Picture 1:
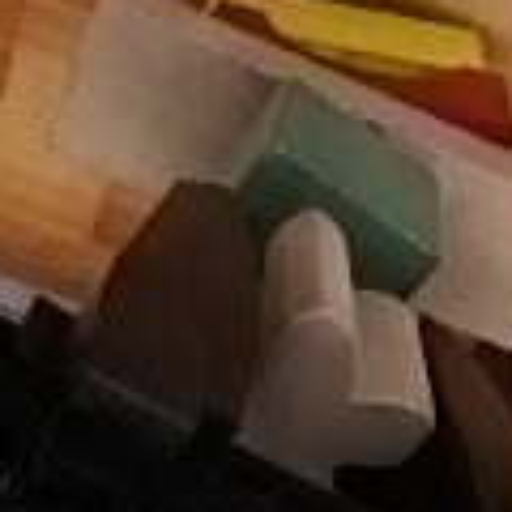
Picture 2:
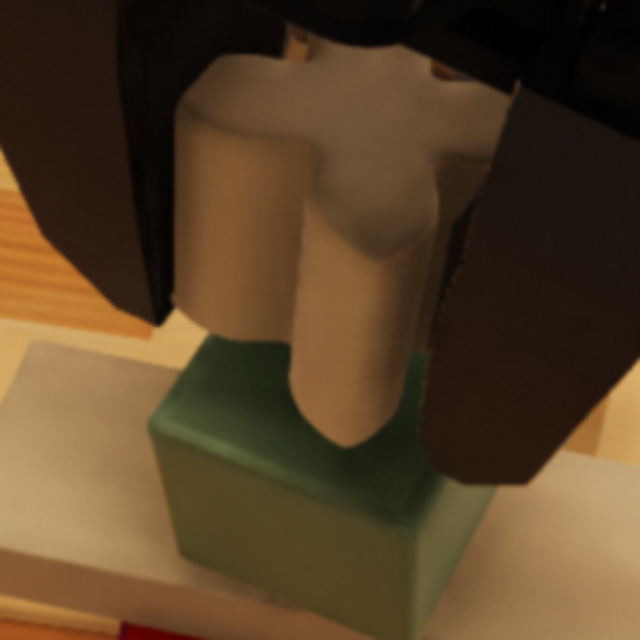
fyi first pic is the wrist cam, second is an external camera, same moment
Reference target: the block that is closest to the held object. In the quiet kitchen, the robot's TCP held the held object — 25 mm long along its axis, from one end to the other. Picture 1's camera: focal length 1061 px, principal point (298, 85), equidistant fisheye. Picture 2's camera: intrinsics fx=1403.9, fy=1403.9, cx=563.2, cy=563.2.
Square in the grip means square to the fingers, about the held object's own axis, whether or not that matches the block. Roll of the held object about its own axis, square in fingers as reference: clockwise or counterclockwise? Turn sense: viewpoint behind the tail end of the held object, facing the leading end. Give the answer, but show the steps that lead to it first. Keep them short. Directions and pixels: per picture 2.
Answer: Across its leading end, its midline runs from (255, 233) to (437, 391)
Square in the fingers, that would run from (229, 256) to (460, 366)
So it's rolled about 19° clockwise
Answer: Clockwise

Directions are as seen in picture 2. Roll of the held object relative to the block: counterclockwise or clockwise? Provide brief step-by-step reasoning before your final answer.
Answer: Across its leading end, its midline runs from (255, 233) to (437, 391)
Matched to the block, that would run from (229, 256) to (460, 366)
So it's rolled about 19° clockwise
Answer: Clockwise

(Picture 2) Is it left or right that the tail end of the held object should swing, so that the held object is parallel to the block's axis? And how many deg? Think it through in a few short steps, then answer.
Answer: Leading end at (344, 311)
20 mm back along its center line: (366, 155)
If it were straight, that would be at (335, 158)
The difference has a component of 31.3 px right
At about 12.2 px/mm, that's 31.3 / 12.2 = 2.6 mm
Its tail end leans asin(2.6 / 20) = 7° that way, so its leading end points left
Answer: Left, 7 deg

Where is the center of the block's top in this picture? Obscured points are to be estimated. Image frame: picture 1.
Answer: (299, 279)

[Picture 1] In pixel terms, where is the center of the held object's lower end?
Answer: (296, 312)

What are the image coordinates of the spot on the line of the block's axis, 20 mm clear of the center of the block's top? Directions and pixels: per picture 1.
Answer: (282, 362)

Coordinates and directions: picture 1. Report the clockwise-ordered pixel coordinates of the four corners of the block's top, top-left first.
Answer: (272, 147), (445, 263), (324, 395), (161, 293)

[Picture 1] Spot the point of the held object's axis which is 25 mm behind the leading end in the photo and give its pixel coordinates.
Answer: (300, 430)

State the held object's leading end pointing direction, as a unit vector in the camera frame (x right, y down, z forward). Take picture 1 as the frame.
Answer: [-0.02, -0.34, 0.94]

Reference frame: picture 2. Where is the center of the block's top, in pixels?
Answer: (343, 366)

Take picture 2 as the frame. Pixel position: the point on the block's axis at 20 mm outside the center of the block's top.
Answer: (334, 230)

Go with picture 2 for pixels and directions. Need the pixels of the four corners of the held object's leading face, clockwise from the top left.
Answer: (154, 294), (347, 178), (524, 327), (342, 463)

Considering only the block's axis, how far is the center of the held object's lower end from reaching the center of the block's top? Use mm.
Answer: 8.6 mm

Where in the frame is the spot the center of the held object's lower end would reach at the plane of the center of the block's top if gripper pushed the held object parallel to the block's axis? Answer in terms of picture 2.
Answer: (348, 365)

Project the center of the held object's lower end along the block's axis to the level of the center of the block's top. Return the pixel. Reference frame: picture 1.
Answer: (303, 279)
